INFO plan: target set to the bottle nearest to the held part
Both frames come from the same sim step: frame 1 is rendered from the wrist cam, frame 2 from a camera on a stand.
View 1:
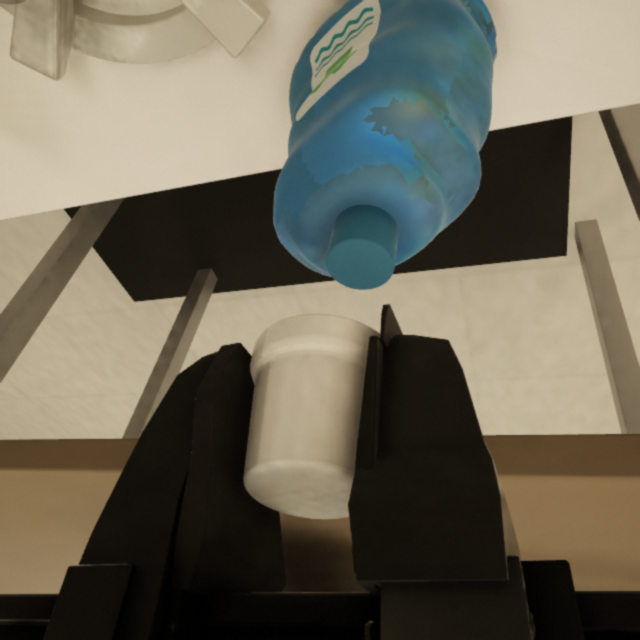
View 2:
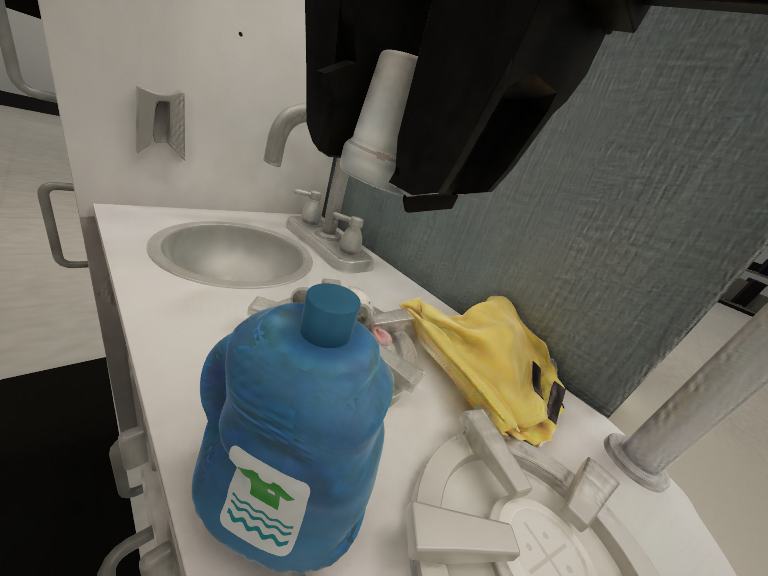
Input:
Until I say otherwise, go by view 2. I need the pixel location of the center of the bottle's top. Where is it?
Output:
(334, 296)
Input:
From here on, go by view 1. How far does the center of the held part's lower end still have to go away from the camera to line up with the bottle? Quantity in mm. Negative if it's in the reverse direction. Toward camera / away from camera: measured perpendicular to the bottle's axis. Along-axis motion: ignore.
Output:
7.3
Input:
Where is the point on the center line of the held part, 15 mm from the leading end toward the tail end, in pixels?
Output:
(315, 438)
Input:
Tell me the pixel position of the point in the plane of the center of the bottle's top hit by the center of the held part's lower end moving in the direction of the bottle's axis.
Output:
(349, 238)
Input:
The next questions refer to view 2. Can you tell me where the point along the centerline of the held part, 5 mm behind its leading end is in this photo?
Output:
(394, 161)
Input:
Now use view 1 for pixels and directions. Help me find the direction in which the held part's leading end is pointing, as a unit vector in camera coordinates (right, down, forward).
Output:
[0.11, -0.74, 0.66]
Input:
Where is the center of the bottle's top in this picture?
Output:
(359, 266)
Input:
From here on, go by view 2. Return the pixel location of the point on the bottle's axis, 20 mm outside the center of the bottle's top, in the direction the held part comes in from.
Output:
(351, 229)
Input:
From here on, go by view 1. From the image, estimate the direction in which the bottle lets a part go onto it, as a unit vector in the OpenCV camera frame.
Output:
[0.16, -0.74, 0.65]
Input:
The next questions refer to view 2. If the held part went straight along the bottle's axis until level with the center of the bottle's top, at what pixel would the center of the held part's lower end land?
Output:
(355, 291)
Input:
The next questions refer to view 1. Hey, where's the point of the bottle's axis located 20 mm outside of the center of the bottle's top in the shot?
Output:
(348, 334)
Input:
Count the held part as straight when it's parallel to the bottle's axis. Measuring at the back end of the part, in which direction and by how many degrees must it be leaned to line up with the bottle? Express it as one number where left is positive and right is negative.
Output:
+2.5°
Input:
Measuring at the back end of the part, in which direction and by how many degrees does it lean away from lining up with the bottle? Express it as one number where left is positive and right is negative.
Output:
-2.5°
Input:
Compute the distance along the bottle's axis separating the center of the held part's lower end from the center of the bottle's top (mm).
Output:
32.6
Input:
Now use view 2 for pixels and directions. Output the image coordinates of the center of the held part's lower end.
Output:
(387, 181)
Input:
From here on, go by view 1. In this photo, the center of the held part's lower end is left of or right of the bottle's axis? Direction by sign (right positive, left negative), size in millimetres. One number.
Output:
-3.3
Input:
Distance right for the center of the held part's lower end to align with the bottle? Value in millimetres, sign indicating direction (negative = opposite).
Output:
3.3
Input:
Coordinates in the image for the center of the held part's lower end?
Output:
(325, 360)
